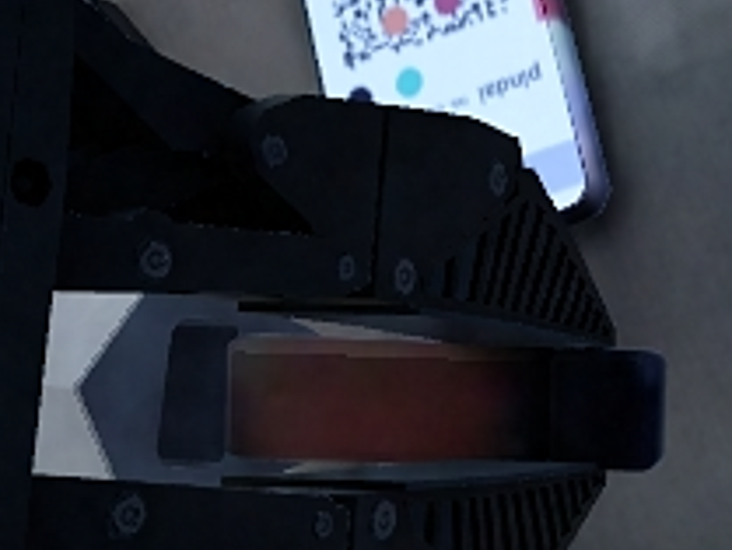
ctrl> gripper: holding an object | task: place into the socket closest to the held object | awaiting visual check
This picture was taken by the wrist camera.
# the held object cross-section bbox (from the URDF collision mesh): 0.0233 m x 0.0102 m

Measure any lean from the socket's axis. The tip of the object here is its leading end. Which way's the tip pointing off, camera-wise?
Toward the camera.

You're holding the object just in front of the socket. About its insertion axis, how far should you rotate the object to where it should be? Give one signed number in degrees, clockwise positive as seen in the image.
+7°

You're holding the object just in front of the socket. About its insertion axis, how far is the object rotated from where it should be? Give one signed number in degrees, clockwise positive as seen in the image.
-7°
